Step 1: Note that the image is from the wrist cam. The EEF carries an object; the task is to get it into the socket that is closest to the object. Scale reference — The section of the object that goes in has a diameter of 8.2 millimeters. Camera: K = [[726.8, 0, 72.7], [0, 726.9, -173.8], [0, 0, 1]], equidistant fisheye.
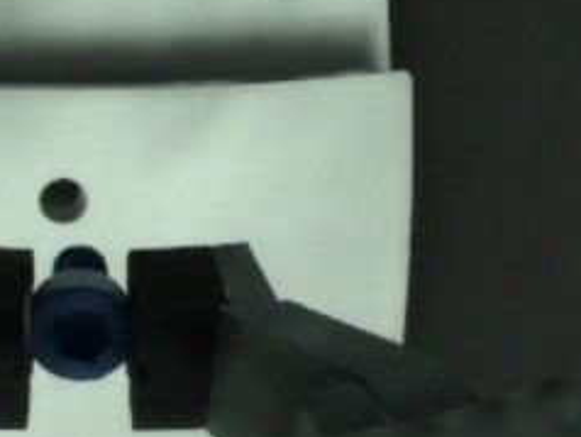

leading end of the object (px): [79, 268]
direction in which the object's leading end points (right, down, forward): [0.02, 0.31, 0.95]
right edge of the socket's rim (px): [87, 200]
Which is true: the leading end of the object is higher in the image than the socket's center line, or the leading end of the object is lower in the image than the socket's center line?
lower
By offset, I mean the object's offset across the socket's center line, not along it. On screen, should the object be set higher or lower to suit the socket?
higher
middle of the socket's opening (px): [63, 200]
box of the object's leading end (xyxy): [52, 244, 106, 293]
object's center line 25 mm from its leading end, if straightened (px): [101, 328]
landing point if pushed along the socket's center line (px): [62, 220]
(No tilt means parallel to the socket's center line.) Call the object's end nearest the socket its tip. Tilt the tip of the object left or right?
Left
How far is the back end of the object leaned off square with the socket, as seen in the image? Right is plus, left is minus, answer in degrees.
-6°
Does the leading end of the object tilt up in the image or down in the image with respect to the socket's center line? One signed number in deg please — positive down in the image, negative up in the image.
+1
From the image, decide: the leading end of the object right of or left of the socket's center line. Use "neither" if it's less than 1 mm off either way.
neither
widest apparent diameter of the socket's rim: 47 px
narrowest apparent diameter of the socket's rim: 44 px
